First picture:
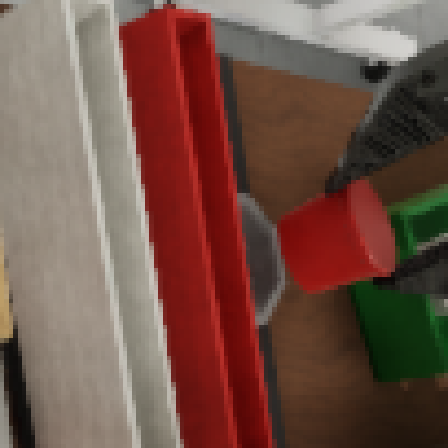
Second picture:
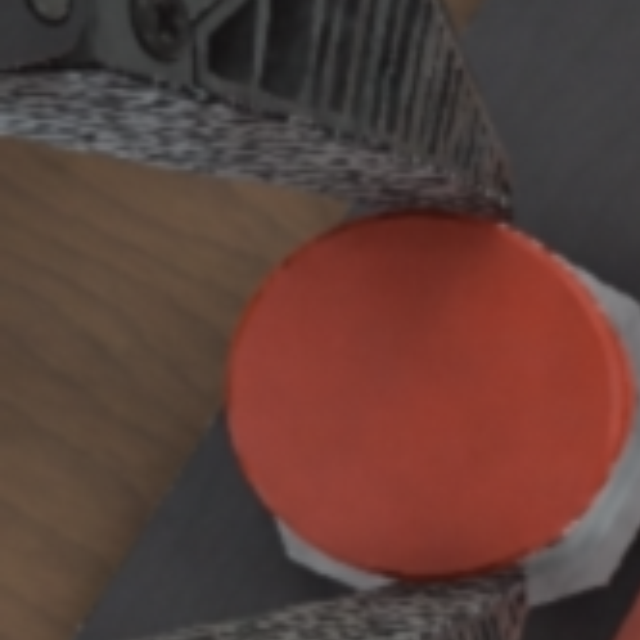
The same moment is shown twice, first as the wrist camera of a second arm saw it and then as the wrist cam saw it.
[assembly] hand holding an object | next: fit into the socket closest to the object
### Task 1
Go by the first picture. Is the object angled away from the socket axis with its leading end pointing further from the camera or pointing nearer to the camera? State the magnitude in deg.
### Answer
19° nearer
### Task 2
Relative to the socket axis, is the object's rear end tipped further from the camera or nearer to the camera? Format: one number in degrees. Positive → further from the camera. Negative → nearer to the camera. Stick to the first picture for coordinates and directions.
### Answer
19
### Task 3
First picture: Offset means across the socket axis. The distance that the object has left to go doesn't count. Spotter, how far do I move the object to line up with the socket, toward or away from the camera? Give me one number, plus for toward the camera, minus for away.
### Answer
+2 mm
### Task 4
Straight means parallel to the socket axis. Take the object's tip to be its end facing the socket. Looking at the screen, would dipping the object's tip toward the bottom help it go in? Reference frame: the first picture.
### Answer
No
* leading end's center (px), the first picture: [298, 254]
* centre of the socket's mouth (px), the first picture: [238, 259]
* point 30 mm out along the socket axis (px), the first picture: [292, 247]
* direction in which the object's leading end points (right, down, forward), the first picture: [-0.89, 0.27, 0.37]
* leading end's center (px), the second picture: [502, 395]
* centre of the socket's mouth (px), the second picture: [474, 425]
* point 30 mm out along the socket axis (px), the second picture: [505, 426]
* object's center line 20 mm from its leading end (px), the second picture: [460, 396]
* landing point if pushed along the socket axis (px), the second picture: [471, 397]
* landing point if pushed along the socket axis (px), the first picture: [243, 267]
